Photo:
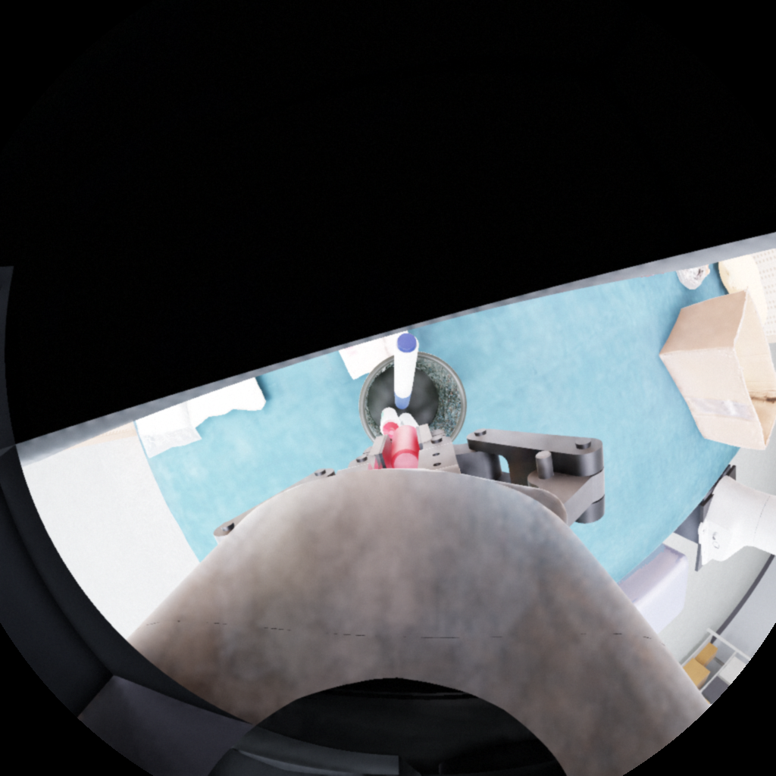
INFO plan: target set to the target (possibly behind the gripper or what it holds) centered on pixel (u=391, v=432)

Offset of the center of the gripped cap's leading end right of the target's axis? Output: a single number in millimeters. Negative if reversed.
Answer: 7.7

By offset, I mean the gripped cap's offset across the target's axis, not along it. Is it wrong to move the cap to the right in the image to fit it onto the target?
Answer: Yes

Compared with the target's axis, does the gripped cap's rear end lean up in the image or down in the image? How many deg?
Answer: Down, 7 degrees

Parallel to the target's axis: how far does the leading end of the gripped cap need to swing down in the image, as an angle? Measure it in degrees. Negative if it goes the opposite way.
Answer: 7

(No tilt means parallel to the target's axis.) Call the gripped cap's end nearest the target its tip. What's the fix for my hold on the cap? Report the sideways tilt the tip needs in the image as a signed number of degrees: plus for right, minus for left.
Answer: -6°

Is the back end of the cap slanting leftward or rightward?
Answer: It slants leftward.
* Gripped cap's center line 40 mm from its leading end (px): [406, 461]
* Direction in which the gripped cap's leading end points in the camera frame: [0.06, -0.12, 0.99]

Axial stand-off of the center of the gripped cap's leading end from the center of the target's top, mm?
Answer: Can't tell exactly from nearly end-on: roughly 16 to 39 mm. A look from the side would settle it.
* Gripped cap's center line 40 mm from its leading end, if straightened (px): [415, 452]
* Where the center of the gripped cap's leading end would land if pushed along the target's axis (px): [402, 432]
